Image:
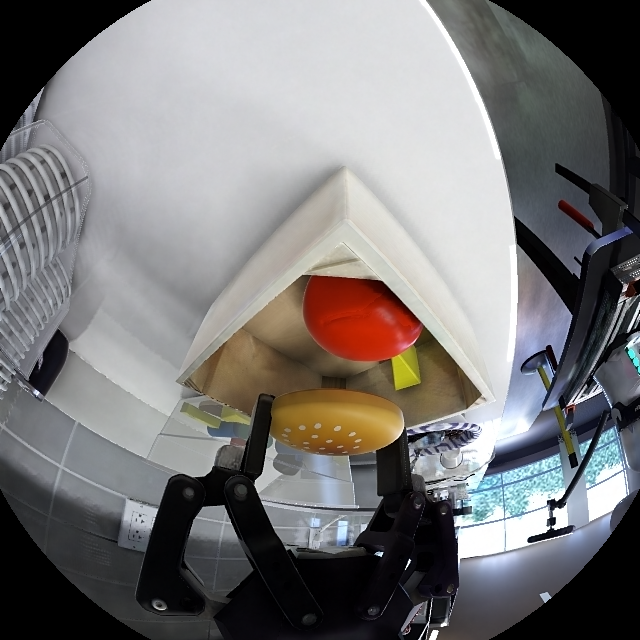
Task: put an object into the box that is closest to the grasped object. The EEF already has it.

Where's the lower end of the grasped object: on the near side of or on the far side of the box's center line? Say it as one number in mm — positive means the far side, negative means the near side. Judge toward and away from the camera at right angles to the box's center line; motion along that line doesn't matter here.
+5.1
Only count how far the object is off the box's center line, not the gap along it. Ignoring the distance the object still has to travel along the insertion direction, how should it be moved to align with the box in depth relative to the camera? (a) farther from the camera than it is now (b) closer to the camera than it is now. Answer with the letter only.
b
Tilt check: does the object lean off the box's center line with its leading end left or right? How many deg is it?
0.6° left
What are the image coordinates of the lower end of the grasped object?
x=334, y=417
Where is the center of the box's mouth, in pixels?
x=333, y=402
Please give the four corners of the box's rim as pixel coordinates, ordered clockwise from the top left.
x=181, y=382, x=342, y=241, x=487, y=401, x=330, y=444
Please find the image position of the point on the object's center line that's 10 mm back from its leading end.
x=333, y=435
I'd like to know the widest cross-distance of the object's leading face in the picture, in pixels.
134
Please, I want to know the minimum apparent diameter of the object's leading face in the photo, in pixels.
50
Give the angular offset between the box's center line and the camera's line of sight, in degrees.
66.4
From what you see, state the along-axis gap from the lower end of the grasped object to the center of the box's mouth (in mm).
6.1
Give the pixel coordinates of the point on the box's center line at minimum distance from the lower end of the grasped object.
x=332, y=413
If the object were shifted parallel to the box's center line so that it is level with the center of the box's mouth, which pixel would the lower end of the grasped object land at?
x=335, y=406
